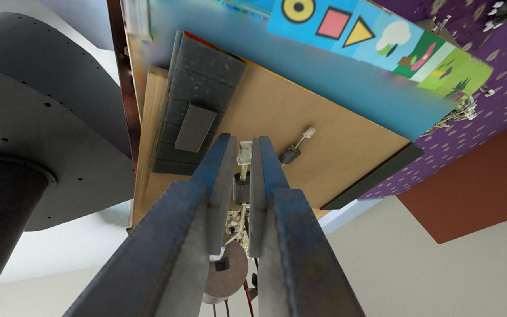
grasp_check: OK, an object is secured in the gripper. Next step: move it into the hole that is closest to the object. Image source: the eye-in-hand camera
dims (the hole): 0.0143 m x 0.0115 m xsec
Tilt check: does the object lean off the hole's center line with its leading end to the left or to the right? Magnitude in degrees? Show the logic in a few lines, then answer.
Leading end at (214, 256)
50 mm back along its center line: (223, 231)
If it were straight, that would be at (225, 237)
The difference has a component of 3.2 px to the left
At about 1.21 px/mm, that's 3.2 / 1.21 = 2.6 mm
Its tail end leans asin(2.6 / 50) = 3° that way, so its leading end points to the right
Answer: 3° right
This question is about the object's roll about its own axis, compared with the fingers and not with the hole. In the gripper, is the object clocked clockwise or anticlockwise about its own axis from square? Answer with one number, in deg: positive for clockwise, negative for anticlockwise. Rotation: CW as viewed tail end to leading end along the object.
-18
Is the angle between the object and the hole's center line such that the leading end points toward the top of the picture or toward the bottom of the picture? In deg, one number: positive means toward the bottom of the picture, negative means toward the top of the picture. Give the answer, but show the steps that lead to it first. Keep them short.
Leading end at (214, 256)
50 mm back along its center line: (223, 231)
If it were straight, that would be at (225, 237)
The difference has a component of 5.4 px toward the top of the picture
At about 1.24 px/mm, that's 5.4 / 1.24 = 4.4 mm
Its tail end leans asin(4.4 / 50) = 5° that way, so its leading end points toward the bottom of the picture
Answer: 5
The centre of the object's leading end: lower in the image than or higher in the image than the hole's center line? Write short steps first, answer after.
Leading end at (214, 256), hole at (222, 263)
Gap along the axis ≈ 0.6 mm
Pushed straight in, it lands at (214, 256)
Its miss has a component of 6.4 px toward the top of the picture
Scale that way ≈ 1.12 px/mm
Offset = 6.4 / 1.12 = 5.7 mm
Answer: Higher
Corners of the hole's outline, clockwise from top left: (214, 258), (228, 256), (230, 268), (215, 271)
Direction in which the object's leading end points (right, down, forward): [-0.27, 0.74, 0.61]
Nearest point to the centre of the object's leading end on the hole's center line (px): (222, 263)
